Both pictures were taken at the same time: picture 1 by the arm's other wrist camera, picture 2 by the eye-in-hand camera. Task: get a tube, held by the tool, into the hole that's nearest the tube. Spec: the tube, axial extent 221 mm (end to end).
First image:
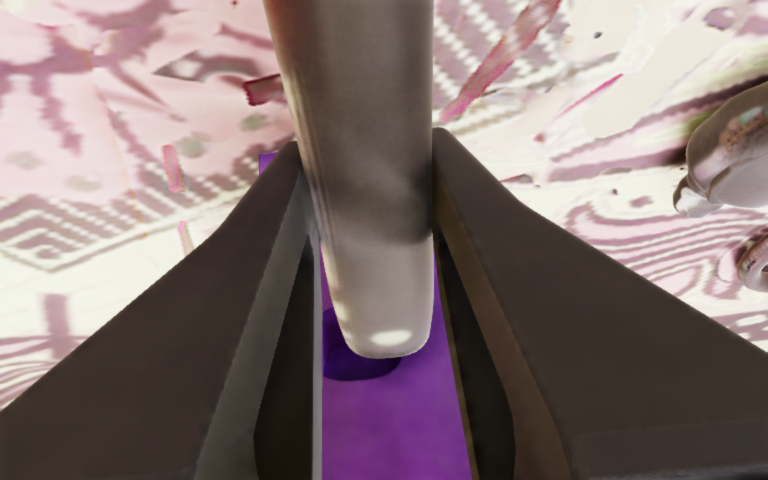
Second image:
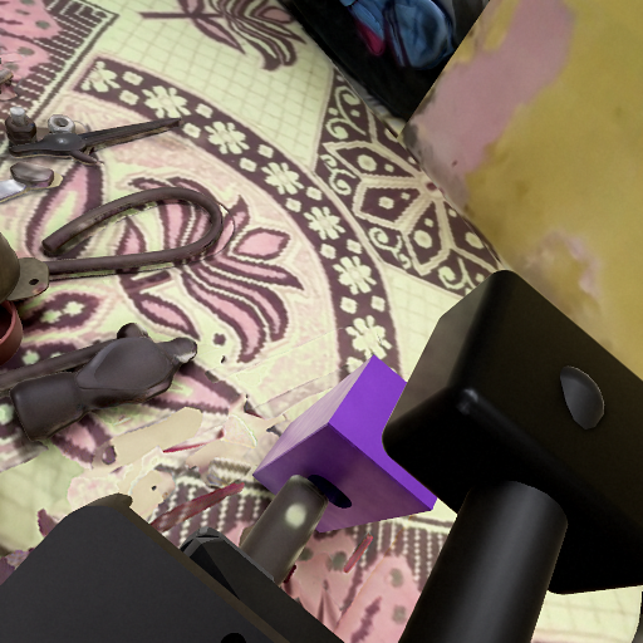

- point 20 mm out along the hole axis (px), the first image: (348,307)
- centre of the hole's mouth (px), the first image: (356,341)
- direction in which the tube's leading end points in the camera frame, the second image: [0.53, -0.62, 0.58]
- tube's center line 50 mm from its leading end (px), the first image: (373,213)
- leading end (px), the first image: (386,325)
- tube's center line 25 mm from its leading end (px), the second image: (274,544)
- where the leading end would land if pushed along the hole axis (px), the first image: (387,330)
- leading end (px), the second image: (310,488)
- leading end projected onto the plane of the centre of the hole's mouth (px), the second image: (314,481)
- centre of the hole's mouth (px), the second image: (329,491)
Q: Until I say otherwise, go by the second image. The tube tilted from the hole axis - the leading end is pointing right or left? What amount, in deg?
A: 0 degrees
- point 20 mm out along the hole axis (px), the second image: (302,535)
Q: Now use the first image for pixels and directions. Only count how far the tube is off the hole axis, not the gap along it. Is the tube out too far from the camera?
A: Yes
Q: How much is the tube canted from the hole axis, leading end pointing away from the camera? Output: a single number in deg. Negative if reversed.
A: -1
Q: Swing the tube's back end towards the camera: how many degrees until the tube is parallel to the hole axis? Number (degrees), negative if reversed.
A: +1
